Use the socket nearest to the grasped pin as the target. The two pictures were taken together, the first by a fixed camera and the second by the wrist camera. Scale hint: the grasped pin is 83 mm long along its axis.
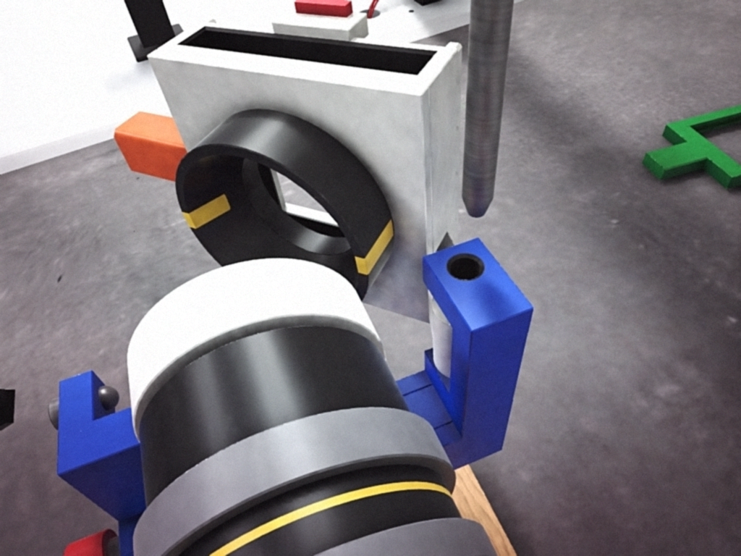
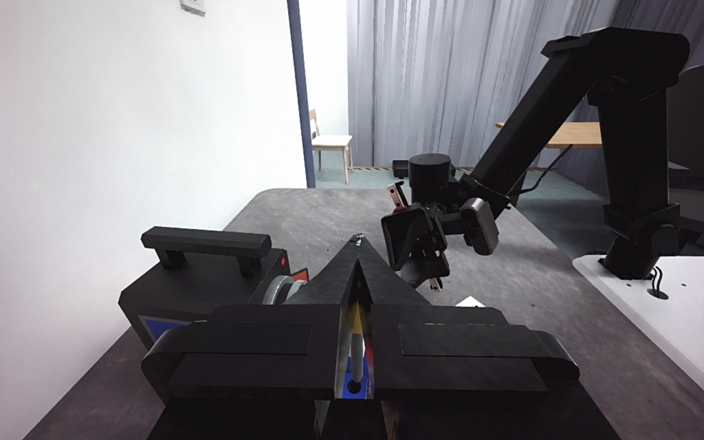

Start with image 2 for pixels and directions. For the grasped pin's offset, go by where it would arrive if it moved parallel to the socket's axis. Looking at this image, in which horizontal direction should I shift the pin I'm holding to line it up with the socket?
To the left.

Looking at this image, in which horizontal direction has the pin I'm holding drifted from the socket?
To the right.

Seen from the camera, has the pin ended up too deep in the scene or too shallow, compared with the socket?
Too shallow
